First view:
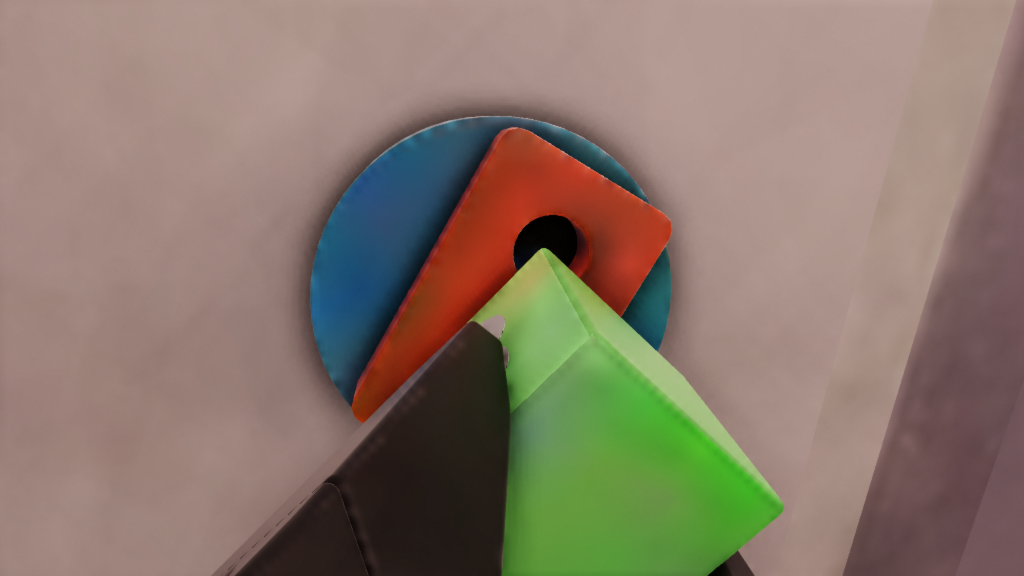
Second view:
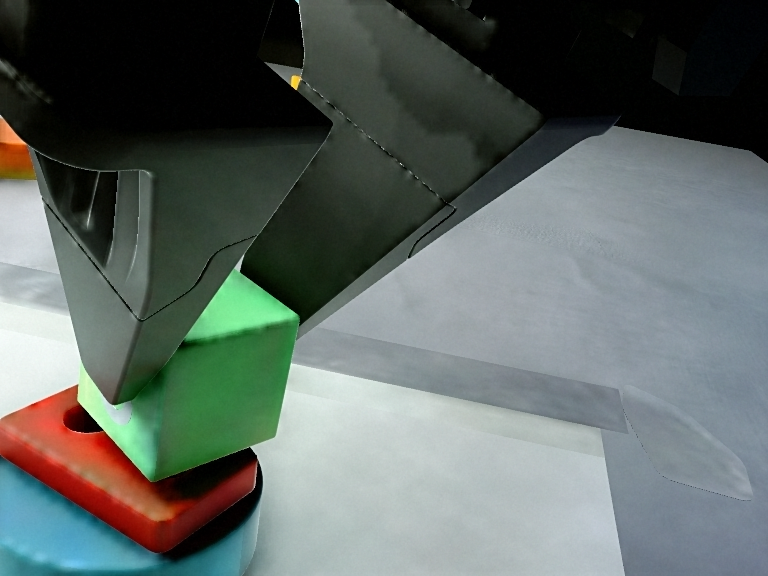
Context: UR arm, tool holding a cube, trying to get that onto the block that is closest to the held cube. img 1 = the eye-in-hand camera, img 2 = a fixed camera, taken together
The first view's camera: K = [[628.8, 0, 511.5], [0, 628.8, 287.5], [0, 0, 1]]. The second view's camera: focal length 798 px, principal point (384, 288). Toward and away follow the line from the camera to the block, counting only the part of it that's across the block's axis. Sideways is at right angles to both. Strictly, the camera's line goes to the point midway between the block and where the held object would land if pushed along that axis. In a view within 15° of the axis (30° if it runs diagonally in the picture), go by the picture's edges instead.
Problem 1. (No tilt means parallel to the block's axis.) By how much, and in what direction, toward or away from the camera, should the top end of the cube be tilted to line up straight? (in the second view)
4° away from the camera
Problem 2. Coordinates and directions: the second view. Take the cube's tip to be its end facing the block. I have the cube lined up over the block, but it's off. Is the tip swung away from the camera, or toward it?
Away from the camera.
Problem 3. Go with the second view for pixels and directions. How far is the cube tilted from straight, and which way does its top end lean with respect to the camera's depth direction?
4 degrees, top end toward the camera
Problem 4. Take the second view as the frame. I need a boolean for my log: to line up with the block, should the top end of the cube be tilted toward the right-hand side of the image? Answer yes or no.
no
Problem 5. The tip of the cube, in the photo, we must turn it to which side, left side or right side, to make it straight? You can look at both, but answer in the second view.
right
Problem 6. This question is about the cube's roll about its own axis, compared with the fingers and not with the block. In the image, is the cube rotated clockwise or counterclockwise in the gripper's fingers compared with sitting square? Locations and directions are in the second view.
clockwise
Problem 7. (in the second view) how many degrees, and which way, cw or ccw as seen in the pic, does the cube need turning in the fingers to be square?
2° ccw
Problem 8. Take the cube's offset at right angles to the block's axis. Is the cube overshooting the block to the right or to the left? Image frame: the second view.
right
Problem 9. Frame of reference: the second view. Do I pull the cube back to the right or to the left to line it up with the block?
left
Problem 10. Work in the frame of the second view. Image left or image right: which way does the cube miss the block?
Image right
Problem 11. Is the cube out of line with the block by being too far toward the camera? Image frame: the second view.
No
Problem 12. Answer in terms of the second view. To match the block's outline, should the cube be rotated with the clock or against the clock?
against
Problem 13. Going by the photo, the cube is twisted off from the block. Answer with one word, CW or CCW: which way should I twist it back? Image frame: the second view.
CCW
